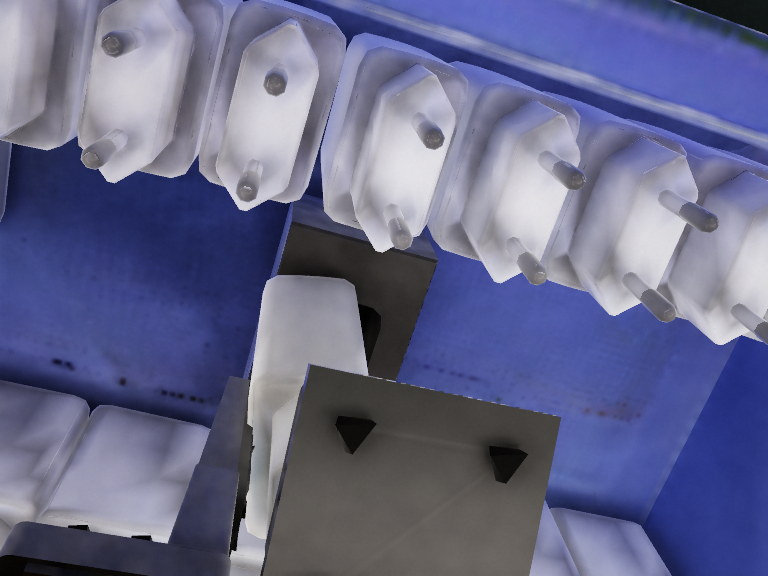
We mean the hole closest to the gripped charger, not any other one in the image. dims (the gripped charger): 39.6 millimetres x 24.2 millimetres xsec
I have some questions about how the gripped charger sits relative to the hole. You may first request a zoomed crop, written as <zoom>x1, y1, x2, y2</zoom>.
<zoom>190, 230, 510, 550</zoom>
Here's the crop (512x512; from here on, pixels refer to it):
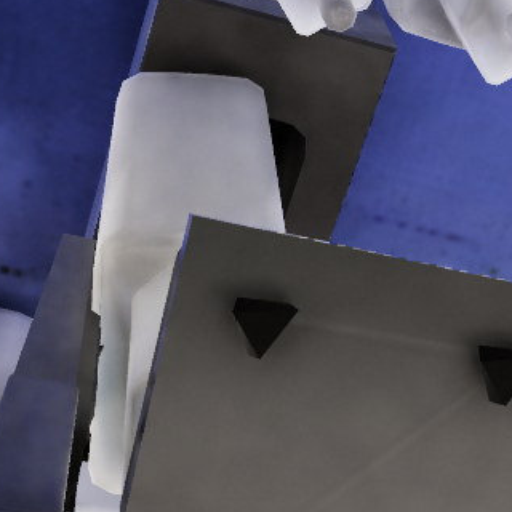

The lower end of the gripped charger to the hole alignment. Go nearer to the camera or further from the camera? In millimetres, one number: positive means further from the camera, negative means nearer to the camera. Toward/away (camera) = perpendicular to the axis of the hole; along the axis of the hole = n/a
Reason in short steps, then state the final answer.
Leading end at (187, 181), hole at (210, 215)
Gap along the axis ≈ 2.8 mm
Pushed straight in, it lands at (187, 174)
Its miss has a component of 42.0 px nearer to the camera
Scale that way ≈ 5.29 px/mm
Offset = 42.0 / 5.29 = 7.9 mm
Final answer: 7.9

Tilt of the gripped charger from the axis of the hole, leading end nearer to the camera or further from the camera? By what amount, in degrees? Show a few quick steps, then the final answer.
If it were straight, the gripped charger would be seen about 26° from end-on
It's seen about 27° from end-on
Its rear end leans 27 - 26 = 1° further from the camera, so its leading end points nearer to the camera
Final answer: nearer, 1°

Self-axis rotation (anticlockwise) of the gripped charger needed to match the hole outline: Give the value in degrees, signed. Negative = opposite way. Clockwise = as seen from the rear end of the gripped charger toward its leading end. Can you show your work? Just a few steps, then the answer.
Across its leading end, its midline runs from (113, 178) to (259, 184)
Matched to the hole, that would run from (115, 164) to (256, 197)
So it's rolled about 12° anticlockwise
Final answer: -12

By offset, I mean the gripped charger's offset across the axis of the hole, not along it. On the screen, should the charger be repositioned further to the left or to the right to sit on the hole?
It should be repositioned further to the right.
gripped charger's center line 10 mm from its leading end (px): (186, 209)
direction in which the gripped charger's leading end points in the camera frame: [-0.09, -0.38, 0.92]
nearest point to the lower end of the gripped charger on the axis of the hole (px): (211, 223)
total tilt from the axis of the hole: 1°
